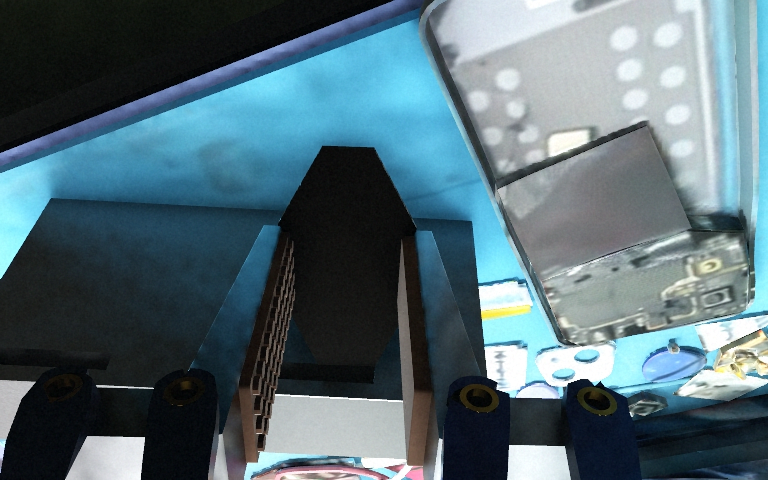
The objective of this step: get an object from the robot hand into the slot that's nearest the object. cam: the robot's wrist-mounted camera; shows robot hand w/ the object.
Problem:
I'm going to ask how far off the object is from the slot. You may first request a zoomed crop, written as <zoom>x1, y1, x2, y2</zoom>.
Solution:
<zoom>140, 80, 520, 460</zoom>
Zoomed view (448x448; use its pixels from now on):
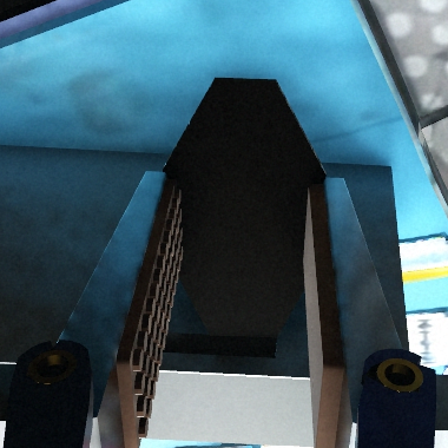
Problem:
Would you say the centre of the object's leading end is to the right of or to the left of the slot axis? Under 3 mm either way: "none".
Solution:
Right
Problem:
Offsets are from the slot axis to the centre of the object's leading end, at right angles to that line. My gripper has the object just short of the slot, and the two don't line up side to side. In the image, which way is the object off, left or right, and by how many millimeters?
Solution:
Right, 10 mm
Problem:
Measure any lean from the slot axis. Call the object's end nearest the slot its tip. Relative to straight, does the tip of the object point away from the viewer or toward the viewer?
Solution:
toward
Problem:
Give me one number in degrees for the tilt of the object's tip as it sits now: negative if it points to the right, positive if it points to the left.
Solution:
+2°
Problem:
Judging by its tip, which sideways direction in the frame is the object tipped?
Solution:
Left
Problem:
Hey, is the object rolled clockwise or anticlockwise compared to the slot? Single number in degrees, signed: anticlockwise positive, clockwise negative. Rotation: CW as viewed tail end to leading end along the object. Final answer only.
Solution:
1
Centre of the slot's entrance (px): (203, 344)
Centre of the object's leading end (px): (243, 334)
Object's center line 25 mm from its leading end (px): (244, 246)
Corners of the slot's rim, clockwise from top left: (131, 330), (276, 338), (275, 358), (127, 350)
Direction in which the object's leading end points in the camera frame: [-0.04, 0.88, 0.48]
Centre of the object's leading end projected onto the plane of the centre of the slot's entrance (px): (243, 343)
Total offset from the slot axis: 10 mm
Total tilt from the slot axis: 18 degrees
